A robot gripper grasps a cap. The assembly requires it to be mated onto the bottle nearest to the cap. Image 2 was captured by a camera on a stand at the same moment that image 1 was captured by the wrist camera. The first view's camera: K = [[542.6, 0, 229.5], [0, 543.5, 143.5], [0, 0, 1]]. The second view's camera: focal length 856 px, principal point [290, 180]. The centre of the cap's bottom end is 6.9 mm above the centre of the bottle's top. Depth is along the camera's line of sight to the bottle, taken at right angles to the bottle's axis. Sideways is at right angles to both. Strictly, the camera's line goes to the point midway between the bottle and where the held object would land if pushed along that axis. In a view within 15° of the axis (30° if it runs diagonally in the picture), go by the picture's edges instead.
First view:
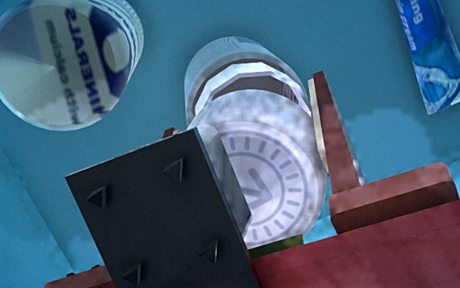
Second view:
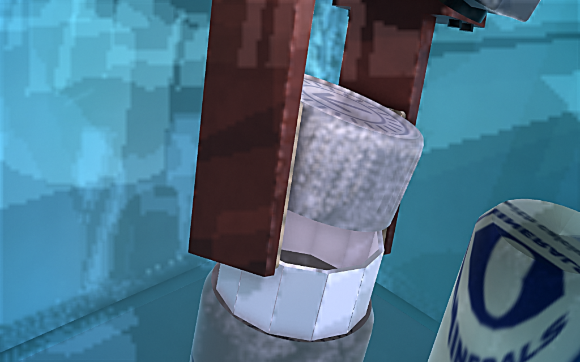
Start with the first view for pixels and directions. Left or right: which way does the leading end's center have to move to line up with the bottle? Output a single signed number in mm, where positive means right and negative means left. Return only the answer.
5
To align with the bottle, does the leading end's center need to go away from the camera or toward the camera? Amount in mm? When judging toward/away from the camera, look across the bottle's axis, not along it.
6 mm toward
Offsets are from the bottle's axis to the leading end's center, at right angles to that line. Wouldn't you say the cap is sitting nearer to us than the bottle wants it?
No
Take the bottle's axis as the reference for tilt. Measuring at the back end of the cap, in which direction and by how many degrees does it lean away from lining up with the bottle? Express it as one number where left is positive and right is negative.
+14.9°
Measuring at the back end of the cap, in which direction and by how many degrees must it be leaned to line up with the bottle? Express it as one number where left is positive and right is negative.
-14.9°
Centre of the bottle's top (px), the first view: [257, 131]
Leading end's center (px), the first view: [253, 158]
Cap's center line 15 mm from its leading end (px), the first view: [247, 177]
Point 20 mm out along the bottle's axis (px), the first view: [266, 149]
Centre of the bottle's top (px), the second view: [306, 225]
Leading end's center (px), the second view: [306, 187]
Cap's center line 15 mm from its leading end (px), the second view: [328, 134]
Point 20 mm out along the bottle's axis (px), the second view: [323, 156]
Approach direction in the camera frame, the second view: [-0.19, 0.86, 0.47]
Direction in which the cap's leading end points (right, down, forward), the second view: [-0.37, 0.89, 0.28]
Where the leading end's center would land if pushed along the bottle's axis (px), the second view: [301, 209]
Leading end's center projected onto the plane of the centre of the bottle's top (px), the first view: [251, 152]
